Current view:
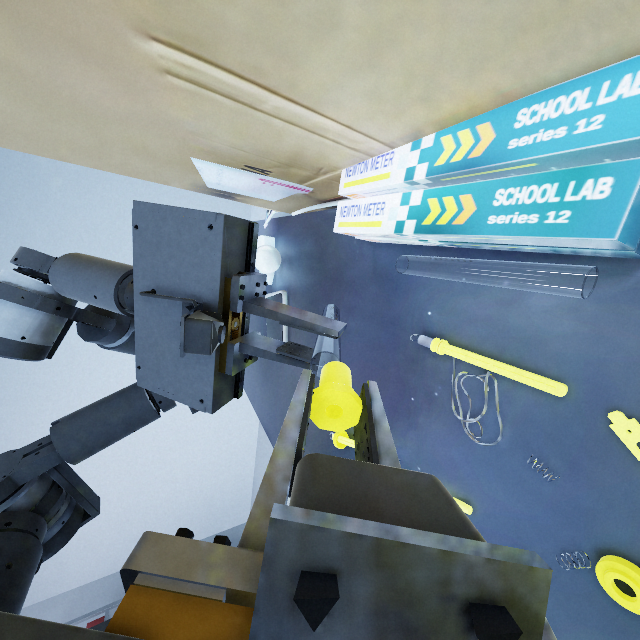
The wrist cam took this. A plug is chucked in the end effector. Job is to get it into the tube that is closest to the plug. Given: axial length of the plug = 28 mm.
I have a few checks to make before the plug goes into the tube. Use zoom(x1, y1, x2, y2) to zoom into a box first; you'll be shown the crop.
zoom(270, 330, 380, 440)
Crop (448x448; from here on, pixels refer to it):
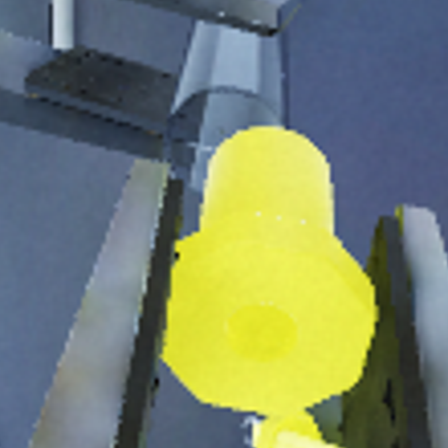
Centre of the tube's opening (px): x=226, y=147
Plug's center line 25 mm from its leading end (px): x=262, y=310
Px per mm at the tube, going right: 6.8
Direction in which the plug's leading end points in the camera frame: [0.08, -0.40, 0.91]
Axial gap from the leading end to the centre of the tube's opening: 0.0159 m
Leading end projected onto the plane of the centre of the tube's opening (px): x=269, y=128
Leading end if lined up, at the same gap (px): x=220, y=198

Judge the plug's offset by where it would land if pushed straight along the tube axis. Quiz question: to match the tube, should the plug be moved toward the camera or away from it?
Away from it

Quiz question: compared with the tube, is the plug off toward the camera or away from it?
Toward it

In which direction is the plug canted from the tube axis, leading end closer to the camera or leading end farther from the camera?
Closer

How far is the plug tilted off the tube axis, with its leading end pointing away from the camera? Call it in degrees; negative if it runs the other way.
-9
